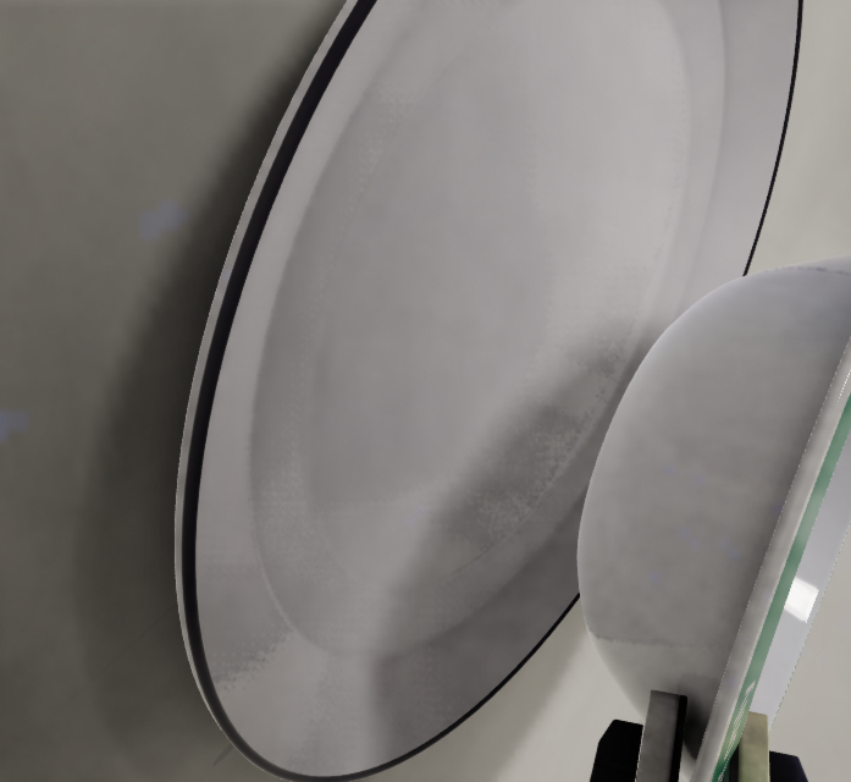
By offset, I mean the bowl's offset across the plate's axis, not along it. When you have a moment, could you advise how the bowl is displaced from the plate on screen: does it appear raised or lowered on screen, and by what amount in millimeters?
Lowered, 20 mm
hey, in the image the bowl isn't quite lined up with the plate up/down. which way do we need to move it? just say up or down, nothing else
up
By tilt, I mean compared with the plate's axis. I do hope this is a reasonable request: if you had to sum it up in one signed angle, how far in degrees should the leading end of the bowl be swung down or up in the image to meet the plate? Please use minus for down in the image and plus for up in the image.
+4°
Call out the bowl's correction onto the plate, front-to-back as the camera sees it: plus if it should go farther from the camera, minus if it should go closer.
-31 mm
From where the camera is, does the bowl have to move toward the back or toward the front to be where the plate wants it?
front
